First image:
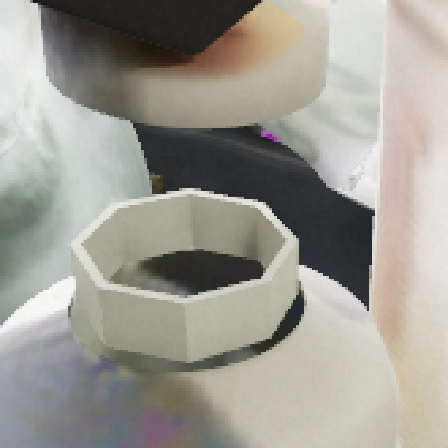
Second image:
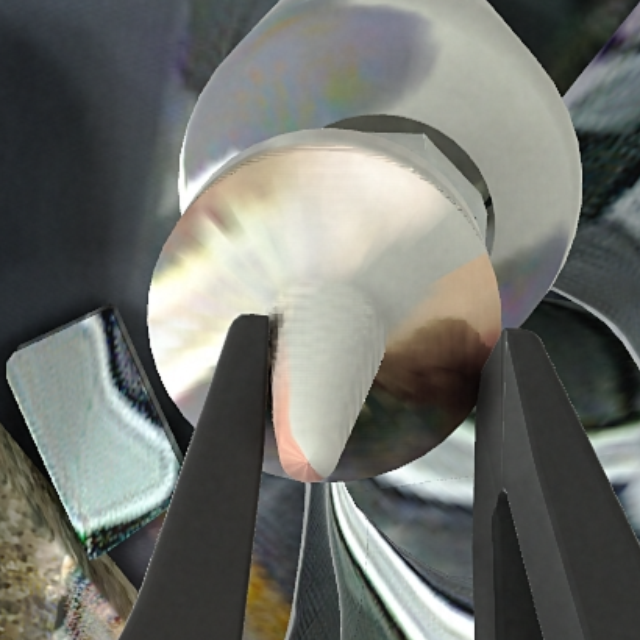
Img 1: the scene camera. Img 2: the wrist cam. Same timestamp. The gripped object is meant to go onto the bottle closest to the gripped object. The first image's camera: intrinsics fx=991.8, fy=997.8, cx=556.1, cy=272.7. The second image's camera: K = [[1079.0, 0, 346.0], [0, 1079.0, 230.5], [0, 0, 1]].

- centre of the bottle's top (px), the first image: (187, 241)
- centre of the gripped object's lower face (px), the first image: (192, 74)
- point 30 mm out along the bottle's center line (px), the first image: (174, 48)
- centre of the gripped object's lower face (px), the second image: (328, 284)
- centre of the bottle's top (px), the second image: (377, 253)
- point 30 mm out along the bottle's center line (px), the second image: (376, 342)
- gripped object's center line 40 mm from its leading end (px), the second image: (309, 451)
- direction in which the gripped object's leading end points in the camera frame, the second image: [0.02, -0.29, 0.96]
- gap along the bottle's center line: 23.4 mm
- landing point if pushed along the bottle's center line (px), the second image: (336, 222)
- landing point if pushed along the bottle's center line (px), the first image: (200, 216)

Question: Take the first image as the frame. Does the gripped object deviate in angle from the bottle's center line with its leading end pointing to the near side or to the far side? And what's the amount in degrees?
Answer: 0 deg

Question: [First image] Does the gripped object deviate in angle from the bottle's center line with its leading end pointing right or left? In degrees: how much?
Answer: left, 1 deg

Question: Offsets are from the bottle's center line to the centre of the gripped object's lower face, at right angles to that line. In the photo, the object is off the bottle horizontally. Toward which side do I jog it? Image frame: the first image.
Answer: The left side

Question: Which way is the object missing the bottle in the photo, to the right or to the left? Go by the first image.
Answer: It's missing it to the right.

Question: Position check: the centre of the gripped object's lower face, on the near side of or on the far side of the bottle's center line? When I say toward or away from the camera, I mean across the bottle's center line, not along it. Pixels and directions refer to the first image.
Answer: far side

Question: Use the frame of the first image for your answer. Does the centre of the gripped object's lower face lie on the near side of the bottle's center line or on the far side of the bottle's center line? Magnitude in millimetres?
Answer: far side, 6.8 mm

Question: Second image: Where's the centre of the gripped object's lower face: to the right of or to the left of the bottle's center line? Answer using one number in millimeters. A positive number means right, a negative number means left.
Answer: -5.9

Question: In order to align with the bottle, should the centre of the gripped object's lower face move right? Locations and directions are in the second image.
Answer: yes
